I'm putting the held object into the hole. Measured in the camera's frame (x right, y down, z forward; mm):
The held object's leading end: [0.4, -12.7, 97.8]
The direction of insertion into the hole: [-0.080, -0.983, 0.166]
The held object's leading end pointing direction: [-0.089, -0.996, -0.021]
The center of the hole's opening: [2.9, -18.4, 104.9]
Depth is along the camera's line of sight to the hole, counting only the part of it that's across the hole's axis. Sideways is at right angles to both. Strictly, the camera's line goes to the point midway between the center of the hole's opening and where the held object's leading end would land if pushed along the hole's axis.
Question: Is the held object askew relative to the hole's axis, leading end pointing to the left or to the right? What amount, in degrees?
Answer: 0°

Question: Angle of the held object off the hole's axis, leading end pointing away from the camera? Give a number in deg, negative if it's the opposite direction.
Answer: -11

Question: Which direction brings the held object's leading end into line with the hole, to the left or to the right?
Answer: Right

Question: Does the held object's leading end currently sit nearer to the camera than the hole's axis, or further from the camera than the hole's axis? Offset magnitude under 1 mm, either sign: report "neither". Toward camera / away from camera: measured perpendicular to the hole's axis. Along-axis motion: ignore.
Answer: Nearer
